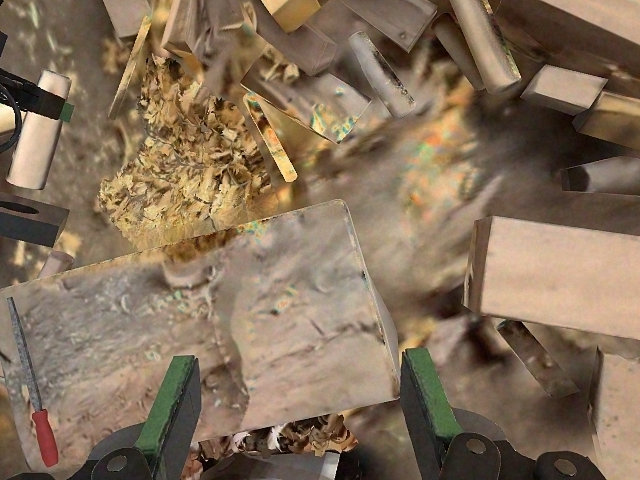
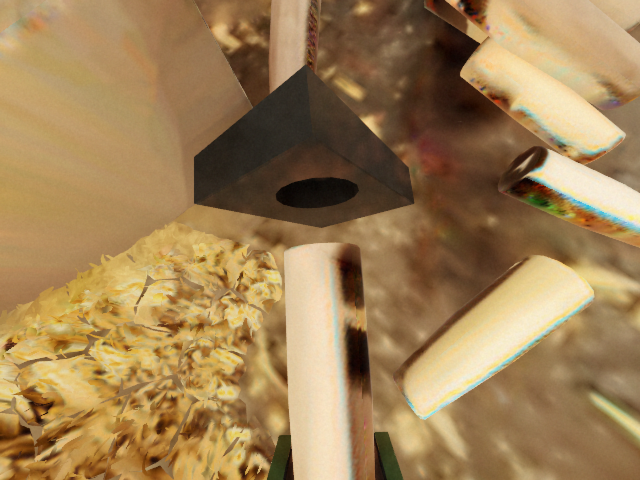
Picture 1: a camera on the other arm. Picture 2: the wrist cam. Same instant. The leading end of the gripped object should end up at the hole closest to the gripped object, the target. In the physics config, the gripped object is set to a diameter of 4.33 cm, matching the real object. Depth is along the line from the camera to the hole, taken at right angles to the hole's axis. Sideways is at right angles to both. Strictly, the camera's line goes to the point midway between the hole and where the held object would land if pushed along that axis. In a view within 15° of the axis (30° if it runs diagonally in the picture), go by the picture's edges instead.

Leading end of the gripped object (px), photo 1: (25, 184)
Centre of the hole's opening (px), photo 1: (17, 207)
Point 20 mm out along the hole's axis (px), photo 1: (22, 193)
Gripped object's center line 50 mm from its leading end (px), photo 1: (35, 148)
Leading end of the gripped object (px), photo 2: (322, 249)
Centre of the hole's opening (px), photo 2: (317, 195)
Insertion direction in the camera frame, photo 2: [-0.09, -0.98, 0.17]
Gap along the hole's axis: 32 mm
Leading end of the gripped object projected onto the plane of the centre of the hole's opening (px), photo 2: (316, 195)
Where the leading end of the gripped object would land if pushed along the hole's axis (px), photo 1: (18, 207)
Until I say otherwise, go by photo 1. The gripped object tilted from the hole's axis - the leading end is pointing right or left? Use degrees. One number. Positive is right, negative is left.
-0.3
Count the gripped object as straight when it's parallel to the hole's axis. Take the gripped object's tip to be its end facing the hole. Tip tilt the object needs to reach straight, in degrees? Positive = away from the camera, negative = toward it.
-2.5°
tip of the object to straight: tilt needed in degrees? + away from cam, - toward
-2.5°
